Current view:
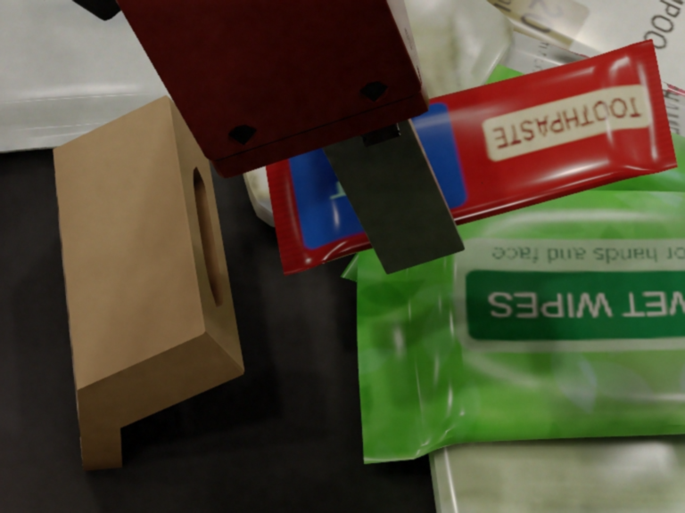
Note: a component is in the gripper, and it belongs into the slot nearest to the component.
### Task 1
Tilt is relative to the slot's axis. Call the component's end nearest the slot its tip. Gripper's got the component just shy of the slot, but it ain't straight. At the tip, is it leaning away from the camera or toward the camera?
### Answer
Toward
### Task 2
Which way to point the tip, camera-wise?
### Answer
Away from the camera.
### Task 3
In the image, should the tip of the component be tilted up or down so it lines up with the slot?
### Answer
down
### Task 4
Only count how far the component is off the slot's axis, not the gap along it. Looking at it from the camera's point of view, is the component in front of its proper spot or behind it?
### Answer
front
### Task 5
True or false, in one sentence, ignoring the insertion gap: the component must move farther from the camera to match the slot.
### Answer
True, it must move farther from the camera.
